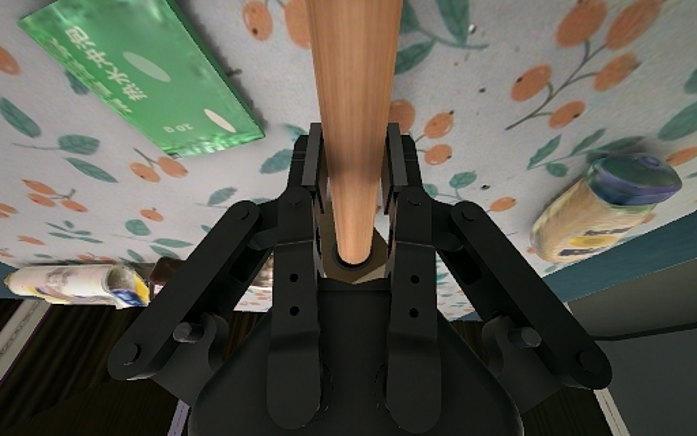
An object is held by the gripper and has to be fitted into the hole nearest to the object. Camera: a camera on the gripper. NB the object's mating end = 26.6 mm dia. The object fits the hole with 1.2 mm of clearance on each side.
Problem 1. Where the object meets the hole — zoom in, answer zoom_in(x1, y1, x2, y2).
zoom_in(300, 170, 440, 310)
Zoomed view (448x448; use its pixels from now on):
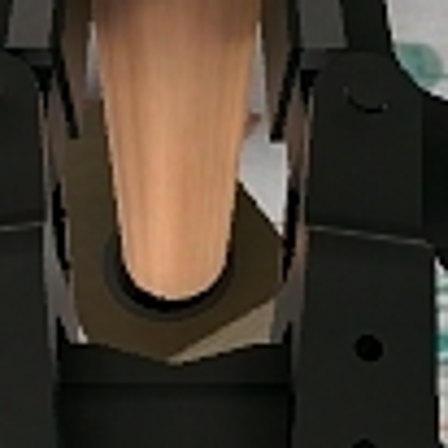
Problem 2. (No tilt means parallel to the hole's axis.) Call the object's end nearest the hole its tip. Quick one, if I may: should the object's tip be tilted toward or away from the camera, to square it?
Toward
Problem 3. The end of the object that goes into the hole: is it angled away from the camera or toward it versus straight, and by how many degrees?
Away from the camera, 1.8°
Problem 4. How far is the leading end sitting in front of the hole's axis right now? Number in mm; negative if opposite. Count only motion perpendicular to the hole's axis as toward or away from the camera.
0.0
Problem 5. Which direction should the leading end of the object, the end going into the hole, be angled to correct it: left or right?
right
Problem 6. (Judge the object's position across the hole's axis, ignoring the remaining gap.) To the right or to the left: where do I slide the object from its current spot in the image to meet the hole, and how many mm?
To the left, 1.8 mm
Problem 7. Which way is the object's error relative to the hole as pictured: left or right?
Right
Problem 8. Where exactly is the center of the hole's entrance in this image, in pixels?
x=168, y=259
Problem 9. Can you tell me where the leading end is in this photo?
x=174, y=252
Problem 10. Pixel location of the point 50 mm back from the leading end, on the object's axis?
x=174, y=145
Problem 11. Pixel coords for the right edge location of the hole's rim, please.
x=224, y=255
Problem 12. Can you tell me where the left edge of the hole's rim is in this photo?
x=112, y=264
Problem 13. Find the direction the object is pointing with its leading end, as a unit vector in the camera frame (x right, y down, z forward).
[0.02, 0.54, 0.84]
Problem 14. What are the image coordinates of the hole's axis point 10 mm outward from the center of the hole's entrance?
x=166, y=241
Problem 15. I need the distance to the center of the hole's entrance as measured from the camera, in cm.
21.0 cm
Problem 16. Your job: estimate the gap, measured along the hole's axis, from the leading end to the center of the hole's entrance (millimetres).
4.0 mm
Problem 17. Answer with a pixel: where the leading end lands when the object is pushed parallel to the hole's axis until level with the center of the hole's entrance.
x=175, y=259
